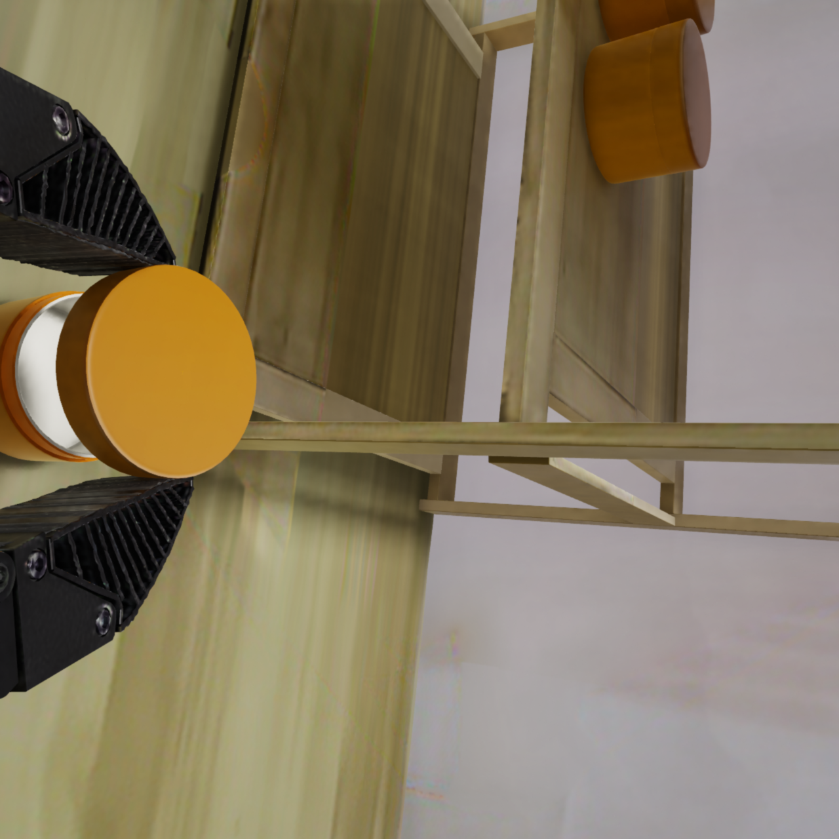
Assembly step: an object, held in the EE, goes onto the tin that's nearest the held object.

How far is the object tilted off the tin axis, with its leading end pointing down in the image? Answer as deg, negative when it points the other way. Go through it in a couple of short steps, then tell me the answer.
Leading end at (152, 374)
10 mm back along its center line: (179, 372)
If it were straight, that would be at (179, 371)
The difference has a component of 0.4 px down in the image
At about 4.11 px/mm, that's 0.4 / 4.11 = 0.1 mm
Its back end leans asin(0.1 / 10) = 1° that way, so its leading end points up in the image
Final answer: -1
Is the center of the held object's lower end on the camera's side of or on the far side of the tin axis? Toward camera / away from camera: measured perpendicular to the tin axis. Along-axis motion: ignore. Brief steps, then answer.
Leading end at (152, 374), tin at (95, 375)
Gap along the axis ≈ 43.5 mm
Pushed straight on, it lands at (49, 382)
Its miss has a component of 46.7 px towards the camera
Scale that way ≈ 3.15 px/mm
Offset = 46.7 / 3.15 = 14.8 mm
Final answer: Camera's side
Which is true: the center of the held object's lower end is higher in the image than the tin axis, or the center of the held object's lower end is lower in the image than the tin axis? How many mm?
0.7 mm lower
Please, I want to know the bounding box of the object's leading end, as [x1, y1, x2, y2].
[56, 269, 228, 477]
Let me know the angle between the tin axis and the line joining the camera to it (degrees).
35
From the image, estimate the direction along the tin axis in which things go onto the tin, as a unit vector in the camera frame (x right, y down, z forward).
[-0.86, 0.02, 0.52]
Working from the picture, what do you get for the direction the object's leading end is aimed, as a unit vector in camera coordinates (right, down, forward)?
[-0.86, 0.01, 0.52]
